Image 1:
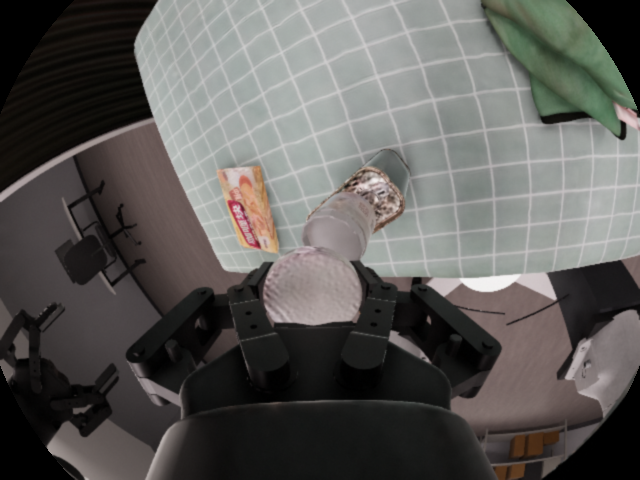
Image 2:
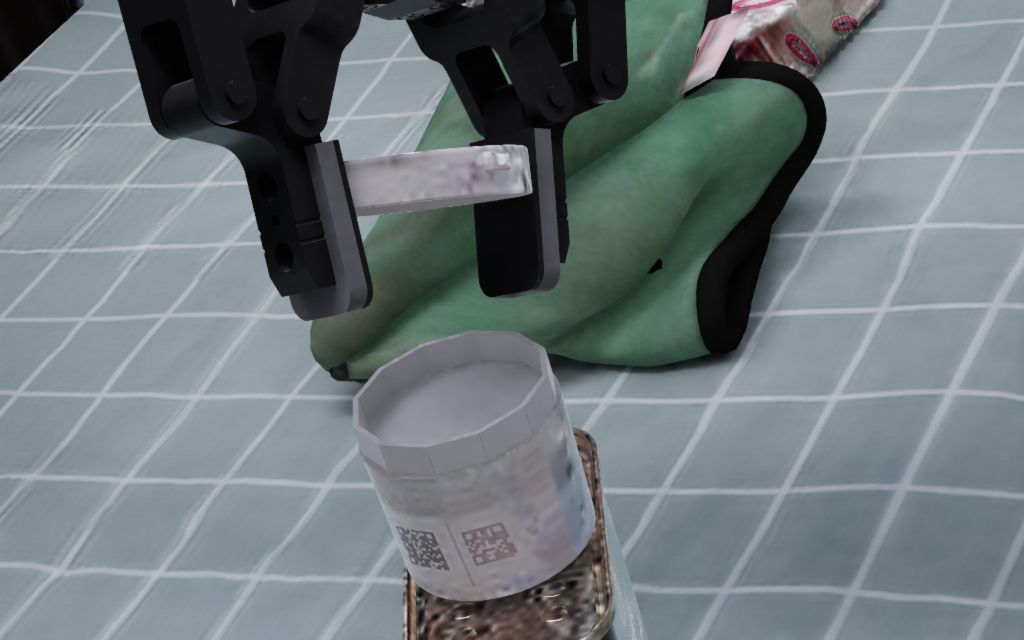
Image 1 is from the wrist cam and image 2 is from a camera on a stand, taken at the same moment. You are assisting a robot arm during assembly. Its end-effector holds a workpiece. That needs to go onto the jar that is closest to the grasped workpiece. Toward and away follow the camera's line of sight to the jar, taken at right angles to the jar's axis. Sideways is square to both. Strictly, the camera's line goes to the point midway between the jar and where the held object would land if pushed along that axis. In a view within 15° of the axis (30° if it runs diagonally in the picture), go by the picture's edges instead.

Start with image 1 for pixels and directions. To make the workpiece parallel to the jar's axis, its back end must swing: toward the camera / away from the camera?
away
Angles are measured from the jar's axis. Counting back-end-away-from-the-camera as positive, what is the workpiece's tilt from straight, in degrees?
-27 degrees
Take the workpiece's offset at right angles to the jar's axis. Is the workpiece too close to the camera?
Yes.
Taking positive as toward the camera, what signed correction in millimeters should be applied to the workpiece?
-4 mm
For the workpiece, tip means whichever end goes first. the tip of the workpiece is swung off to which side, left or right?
left
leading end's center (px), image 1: [312, 289]
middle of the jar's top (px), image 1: [330, 244]
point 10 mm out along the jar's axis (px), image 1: [324, 252]
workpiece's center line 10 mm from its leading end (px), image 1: [312, 299]
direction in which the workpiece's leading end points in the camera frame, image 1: [-0.04, -0.33, 0.94]
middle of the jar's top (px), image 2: [449, 387]
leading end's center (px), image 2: [414, 206]
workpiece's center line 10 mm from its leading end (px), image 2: [409, 163]
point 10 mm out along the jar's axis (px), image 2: [437, 352]
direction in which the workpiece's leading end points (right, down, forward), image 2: [0.11, 0.99, 0.00]
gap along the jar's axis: 45 mm
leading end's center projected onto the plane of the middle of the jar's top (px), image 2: [469, 370]
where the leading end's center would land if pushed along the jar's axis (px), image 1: [339, 246]
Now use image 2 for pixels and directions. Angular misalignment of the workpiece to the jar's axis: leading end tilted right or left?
left
